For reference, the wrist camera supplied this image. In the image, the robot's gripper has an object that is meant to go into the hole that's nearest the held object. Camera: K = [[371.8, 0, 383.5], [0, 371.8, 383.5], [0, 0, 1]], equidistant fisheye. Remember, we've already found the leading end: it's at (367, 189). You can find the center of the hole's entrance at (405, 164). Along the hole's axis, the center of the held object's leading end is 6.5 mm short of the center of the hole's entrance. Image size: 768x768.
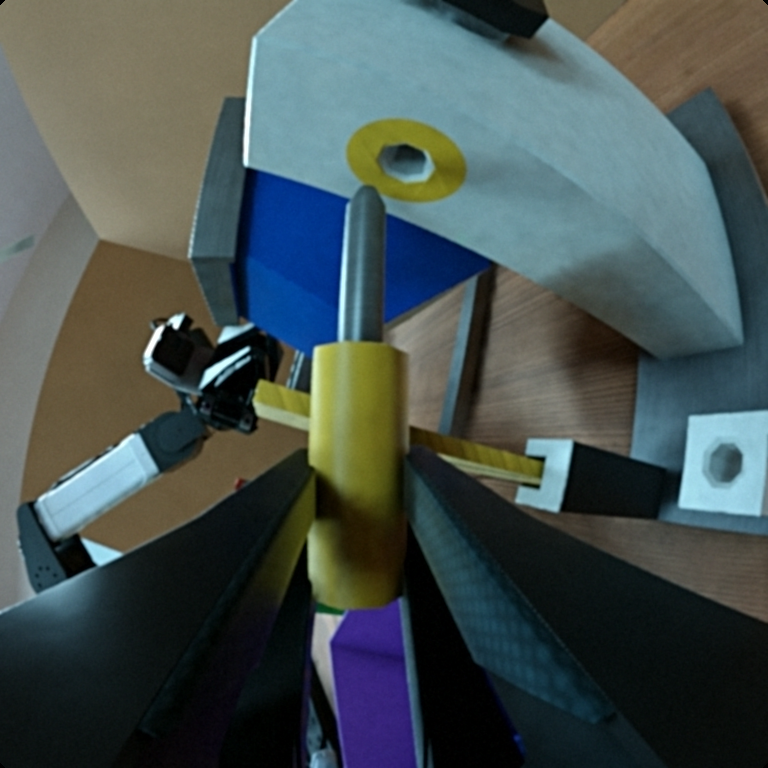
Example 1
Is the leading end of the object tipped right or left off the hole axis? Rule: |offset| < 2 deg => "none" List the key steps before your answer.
Leading end at (367, 189)
50 mm back along its center line: (357, 433)
If it were straight, that would be at (297, 425)
The difference has a component of 60.5 px right
At about 5.91 px/mm, that's 60.5 / 5.91 = 10.2 mm
Its back end leans asin(10.2 / 50) = 12° that way, so its leading end points left
Final answer: Left

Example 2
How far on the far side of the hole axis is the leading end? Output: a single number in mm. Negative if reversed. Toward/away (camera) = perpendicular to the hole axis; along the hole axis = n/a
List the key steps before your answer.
Leading end at (367, 189), hole at (405, 164)
Gap along the axis ≈ 6.5 mm
Pushed straight in, it lands at (374, 169)
Its miss has a component of 12.8 px to the far side
Scale that way ≈ 3.03 px/mm
Offset = 12.8 / 3.03 = 4.2 mm
Final answer: +4.2

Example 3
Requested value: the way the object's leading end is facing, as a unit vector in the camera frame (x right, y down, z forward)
[0.02, -0.98, 0.17]

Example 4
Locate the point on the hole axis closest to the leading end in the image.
(398, 185)

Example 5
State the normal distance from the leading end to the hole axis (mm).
7.2 mm
